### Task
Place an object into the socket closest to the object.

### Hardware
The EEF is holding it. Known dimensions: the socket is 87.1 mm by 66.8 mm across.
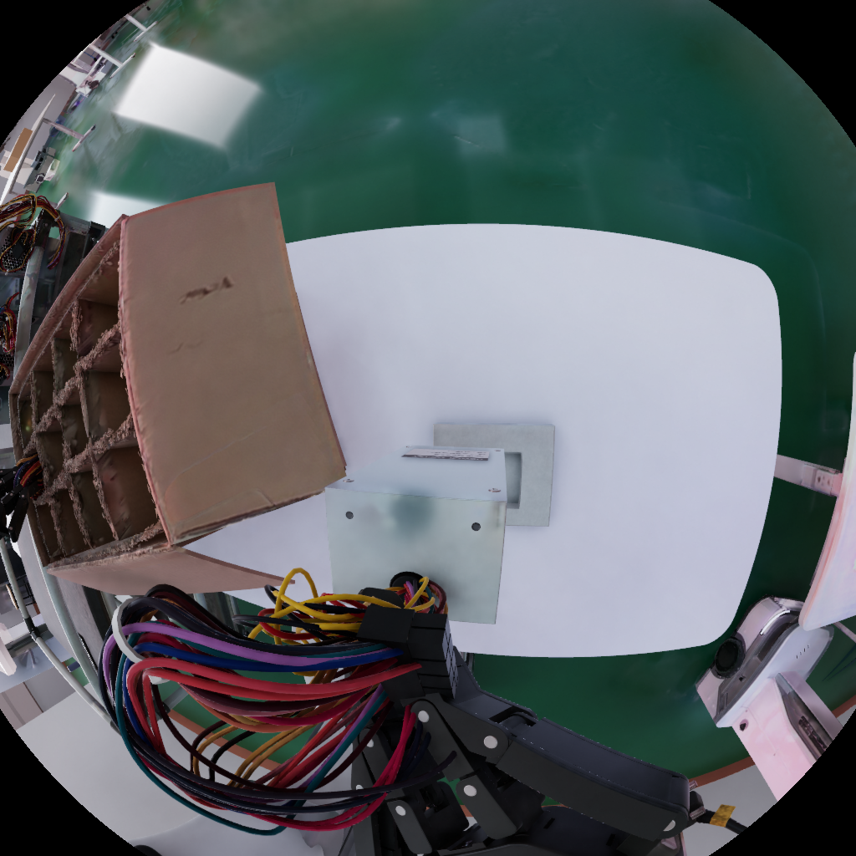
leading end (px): (453, 483)
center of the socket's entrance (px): (483, 480)
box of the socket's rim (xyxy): [445, 450, 522, 508]
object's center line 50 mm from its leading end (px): (444, 499)
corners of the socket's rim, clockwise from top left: (446, 450), (522, 452), (519, 508), (445, 506)
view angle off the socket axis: 14 degrees
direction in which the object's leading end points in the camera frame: [0.20, -0.09, 0.98]
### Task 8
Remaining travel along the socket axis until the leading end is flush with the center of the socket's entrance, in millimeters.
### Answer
Unclear from nearly end-on: about 86 to 128 mm. A look from the side would settle it.
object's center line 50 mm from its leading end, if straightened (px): (445, 499)
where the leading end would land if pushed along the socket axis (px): (465, 461)
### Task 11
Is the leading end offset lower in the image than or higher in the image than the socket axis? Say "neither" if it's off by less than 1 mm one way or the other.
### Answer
higher
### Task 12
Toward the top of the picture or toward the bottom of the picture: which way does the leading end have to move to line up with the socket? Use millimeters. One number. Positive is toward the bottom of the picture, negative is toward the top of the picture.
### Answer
+21
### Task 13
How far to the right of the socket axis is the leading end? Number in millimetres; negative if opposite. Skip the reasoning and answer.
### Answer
-22
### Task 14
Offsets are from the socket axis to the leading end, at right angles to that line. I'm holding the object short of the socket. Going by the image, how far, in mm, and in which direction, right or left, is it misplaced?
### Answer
22 mm, left
